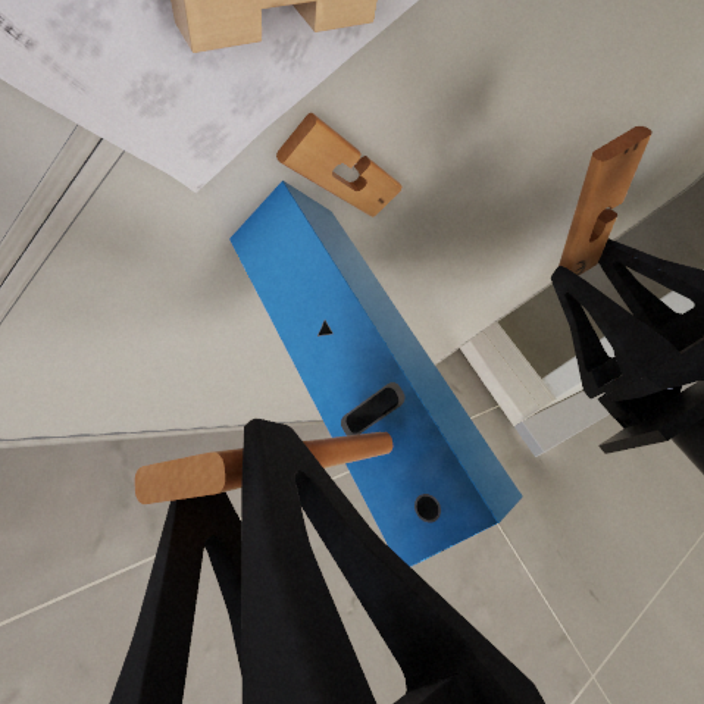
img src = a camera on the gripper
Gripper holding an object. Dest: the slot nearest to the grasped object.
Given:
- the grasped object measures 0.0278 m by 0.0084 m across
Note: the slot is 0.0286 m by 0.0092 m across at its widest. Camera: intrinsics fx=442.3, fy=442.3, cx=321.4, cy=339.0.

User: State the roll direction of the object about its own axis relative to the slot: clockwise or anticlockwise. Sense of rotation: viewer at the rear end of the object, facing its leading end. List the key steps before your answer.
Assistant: Across its leading end, its midline runs from [357, 436] to [361, 457]
Matched to the slot, that would run from [354, 437] to [365, 456]
So it's rolled about 20° clockwise
So: Clockwise
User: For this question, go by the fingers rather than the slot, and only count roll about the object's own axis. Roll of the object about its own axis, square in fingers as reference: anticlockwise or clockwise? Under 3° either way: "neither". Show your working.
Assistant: Across its leading end, its midline runs from [357, 436] to [361, 457]
Square in the fingers, that would run from [354, 437] to [364, 456]
So it's rolled about 19° clockwise
So: Clockwise
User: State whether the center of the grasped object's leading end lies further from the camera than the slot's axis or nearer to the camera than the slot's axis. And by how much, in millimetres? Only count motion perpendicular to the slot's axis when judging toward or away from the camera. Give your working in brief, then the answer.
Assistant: Leading end at [359, 447], slot at [371, 410]
Gap along the axis ≈ 21.7 mm
Pushed straight in, it lands at [383, 442]
Its miss has a component of 7.2 px nearer to the camera
Scale that way ≈ 2.04 px/mm
Offset = 7.2 / 2.04 = 3.5 mm
So: 3.5 mm nearer
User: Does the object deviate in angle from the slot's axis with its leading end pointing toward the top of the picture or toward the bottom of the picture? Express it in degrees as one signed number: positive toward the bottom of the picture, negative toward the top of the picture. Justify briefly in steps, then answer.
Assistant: Leading end at [359, 447]
50 mm back along its center line: [287, 459]
If it were straight, that would be at [279, 463]
The difference has a component of 3.1 px toward the top of the picture
At about 3.46 px/mm, that's 3.1 / 3.46 = 0.9 mm
Its rear end leans asin(0.9 / 50) = 1° that way, so its leading end points toward the bottom of the picture
So: 1
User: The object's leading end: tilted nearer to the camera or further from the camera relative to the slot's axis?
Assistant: Further
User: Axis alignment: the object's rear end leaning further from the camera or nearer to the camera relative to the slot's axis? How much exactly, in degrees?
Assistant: 3° nearer
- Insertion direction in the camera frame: [0.55, 0.10, 0.83]
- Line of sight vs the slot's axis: 27°
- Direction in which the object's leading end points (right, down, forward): [0.50, 0.13, 0.85]
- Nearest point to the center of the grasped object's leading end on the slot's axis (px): [346, 412]
